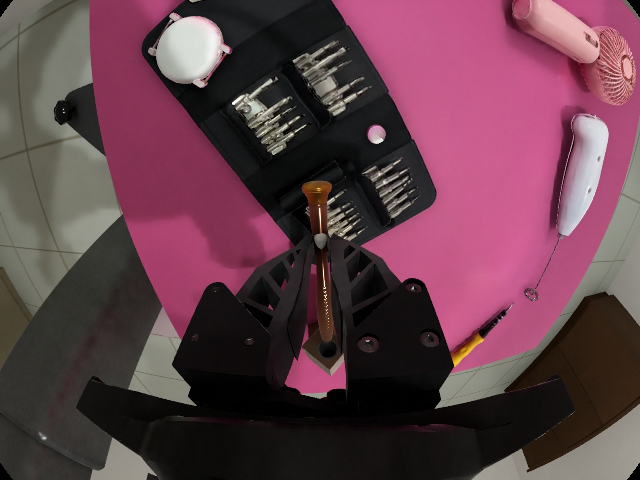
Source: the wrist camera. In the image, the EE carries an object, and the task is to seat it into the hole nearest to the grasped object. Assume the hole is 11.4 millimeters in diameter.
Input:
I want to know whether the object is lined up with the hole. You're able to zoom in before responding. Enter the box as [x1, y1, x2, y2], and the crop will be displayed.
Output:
[270, 280, 370, 380]
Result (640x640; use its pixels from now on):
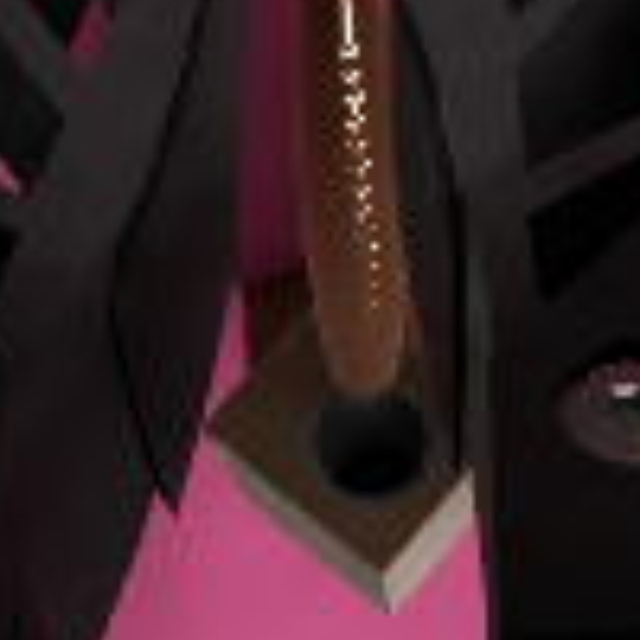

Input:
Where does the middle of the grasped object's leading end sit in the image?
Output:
[365, 379]

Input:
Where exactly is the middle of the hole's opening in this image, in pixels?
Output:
[371, 441]

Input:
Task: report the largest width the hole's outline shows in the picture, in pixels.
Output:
113

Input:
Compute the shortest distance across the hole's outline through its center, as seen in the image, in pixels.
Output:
108

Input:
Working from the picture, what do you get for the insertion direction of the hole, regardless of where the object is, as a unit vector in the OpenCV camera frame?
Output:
[0.05, 0.55, 0.83]

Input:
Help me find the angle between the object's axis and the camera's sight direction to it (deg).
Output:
46

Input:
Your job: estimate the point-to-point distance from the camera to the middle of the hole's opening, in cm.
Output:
17.9 cm

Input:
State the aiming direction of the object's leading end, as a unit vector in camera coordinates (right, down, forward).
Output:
[0.07, 0.92, 0.39]

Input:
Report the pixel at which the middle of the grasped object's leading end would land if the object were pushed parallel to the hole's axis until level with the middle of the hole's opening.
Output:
[367, 397]

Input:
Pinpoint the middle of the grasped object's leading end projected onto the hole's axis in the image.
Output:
[368, 425]

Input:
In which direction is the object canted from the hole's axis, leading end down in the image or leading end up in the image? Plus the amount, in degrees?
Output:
34 degrees down

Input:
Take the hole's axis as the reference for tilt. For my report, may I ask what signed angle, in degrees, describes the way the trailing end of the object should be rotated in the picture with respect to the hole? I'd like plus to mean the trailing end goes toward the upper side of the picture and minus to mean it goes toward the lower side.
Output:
-34°

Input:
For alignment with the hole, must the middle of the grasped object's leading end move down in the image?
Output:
Yes

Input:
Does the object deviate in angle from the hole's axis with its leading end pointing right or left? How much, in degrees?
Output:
1 degree right
